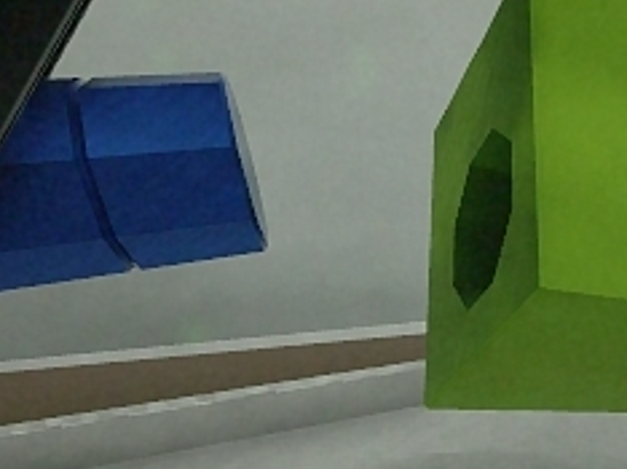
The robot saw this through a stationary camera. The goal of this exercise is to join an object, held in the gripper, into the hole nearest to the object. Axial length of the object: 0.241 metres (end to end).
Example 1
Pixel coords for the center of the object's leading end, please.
(247, 162)

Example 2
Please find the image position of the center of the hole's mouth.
(480, 218)

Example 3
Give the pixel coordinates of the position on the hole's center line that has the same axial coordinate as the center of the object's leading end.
(246, 175)

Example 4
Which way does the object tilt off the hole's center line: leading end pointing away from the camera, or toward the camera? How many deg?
Toward, 4°

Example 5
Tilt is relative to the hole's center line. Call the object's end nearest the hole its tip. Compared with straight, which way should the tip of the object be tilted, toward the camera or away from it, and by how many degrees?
Away from the camera, 4°

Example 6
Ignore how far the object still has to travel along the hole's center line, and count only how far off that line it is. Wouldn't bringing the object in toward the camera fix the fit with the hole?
Yes

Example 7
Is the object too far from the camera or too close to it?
Too far from the camera, by 4.9 mm.

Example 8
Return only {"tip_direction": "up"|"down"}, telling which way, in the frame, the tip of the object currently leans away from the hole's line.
{"tip_direction": "up"}

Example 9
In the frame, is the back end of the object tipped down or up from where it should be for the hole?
down

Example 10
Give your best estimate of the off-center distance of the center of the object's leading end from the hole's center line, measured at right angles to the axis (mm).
5.0 mm
